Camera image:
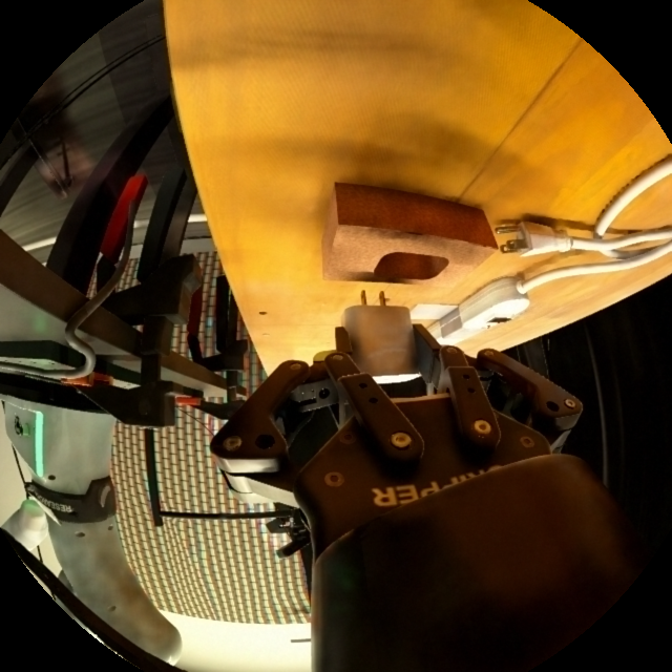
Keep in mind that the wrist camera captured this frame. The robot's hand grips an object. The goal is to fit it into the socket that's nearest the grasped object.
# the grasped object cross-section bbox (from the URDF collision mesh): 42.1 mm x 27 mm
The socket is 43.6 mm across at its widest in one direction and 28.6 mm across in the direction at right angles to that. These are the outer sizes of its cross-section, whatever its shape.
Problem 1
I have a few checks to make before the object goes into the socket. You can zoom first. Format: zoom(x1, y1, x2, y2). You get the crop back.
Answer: zoom(210, 150, 480, 420)
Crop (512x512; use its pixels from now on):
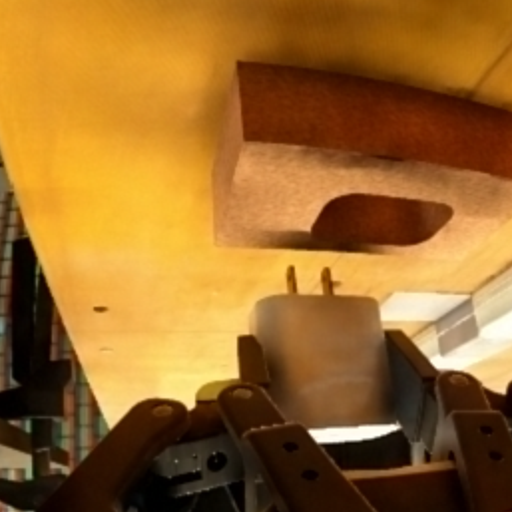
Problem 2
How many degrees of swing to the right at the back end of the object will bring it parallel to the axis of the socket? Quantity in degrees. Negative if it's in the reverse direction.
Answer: -1
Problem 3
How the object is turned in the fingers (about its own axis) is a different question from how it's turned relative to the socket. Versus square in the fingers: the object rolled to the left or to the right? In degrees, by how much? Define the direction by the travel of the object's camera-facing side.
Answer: 10 degrees right
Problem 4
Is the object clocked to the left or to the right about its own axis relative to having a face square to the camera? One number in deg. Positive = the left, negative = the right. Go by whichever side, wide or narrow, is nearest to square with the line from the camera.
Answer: -21
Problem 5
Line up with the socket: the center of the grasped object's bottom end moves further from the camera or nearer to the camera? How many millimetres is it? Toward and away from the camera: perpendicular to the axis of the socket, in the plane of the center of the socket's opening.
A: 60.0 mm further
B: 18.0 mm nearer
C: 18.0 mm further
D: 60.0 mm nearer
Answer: B
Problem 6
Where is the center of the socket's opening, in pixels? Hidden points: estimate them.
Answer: (383, 222)
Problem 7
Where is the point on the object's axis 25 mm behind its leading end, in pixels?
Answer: (316, 336)
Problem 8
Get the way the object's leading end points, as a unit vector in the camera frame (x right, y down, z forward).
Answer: [-0.07, -0.95, 0.30]
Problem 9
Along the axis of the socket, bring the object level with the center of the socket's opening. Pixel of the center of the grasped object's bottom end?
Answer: (306, 259)
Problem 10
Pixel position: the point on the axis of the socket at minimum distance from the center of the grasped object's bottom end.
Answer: (385, 231)
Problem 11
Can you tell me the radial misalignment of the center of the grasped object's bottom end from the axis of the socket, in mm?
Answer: 32.3
